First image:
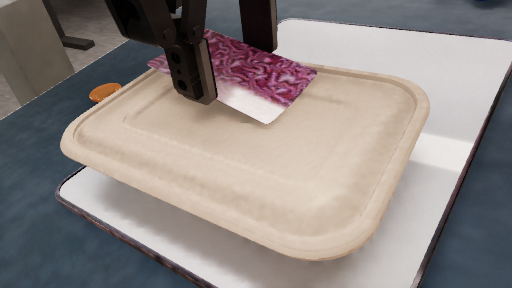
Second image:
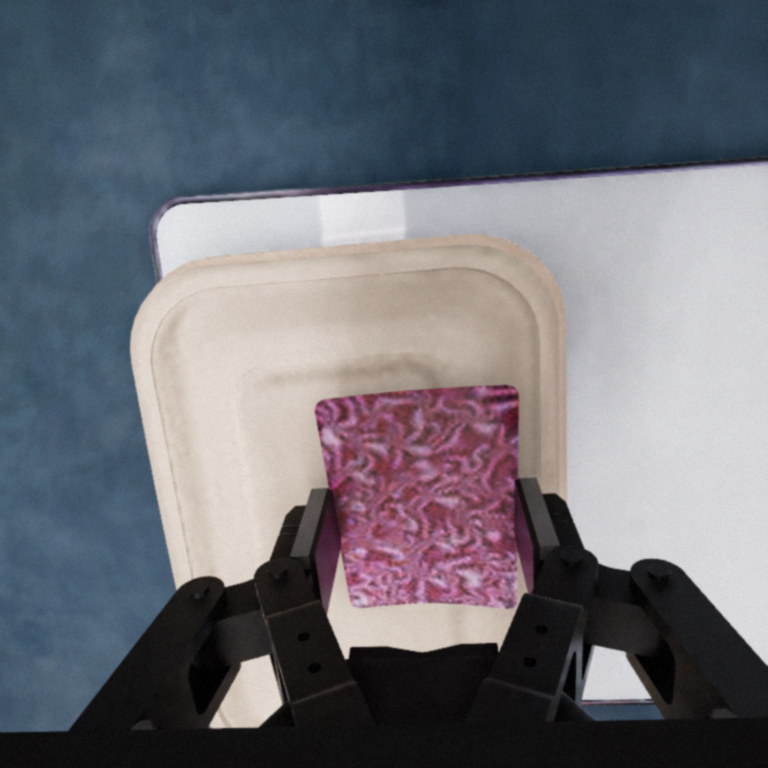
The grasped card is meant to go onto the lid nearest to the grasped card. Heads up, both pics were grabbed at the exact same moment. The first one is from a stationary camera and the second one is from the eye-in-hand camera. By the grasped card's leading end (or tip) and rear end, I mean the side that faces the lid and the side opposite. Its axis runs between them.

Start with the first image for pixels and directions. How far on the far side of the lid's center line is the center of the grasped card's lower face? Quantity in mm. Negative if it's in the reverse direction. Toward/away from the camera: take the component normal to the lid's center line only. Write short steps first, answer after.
The first image: leading end at [234, 71], lid at [236, 115]
The second image: leading end at [429, 507], lid at [358, 544]
Let g be the gap along the axis, d the offset away from the first image's camera, and s the offset to the right in the first image
s ≈ 3.9 mm
In the first image it looks 26.1 mm out along the axis: 0.84 g + 0.54 d - 0.01 s = 26.1
In the second image it looks -15.1 mm out along the axis: 0.52 g - 0.73 d + 0.45 s = -15.1
Solving: g = 11.2 mm, d = 31.0 mm
Final answer: +31.0
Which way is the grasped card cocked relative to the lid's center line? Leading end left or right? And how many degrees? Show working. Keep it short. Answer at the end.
Leading end at [234, 71]
10 mm back along its center line: [234, 57]
If it were straight, that would be at [230, 56]
The difference has a component of 3.2 px right
At about 1.7 px/mm, that's 3.2 / 1.7 = 1.9 mm
Its rear end leans asin(1.9 / 10) = 11° that way, so its leading end points left
Final answer: 11° left
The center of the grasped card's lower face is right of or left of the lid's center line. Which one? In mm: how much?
3.9 mm right
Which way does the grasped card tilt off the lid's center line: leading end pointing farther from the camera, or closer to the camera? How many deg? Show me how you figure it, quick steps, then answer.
Leading end at [234, 71]
10 mm back along its center line: [234, 57]
If it were straight, that would be at [230, 56]
The difference has a component of 1.2 px closer to the camera
At about 0.73 px/mm, that's 1.2 / 0.73 = 1.6 mm
Its rear end leans asin(1.6 / 10) = 9° that way, so its leading end points farther from the camera
Final answer: 9° farther
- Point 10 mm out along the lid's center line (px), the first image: [233, 100]
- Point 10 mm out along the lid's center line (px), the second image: [355, 560]
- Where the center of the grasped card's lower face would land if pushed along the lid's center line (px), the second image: [429, 491]
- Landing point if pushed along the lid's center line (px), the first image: [237, 87]
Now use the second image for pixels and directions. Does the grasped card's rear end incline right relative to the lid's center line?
Yes
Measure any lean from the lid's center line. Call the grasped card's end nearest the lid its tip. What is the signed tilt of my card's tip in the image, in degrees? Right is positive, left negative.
-3°
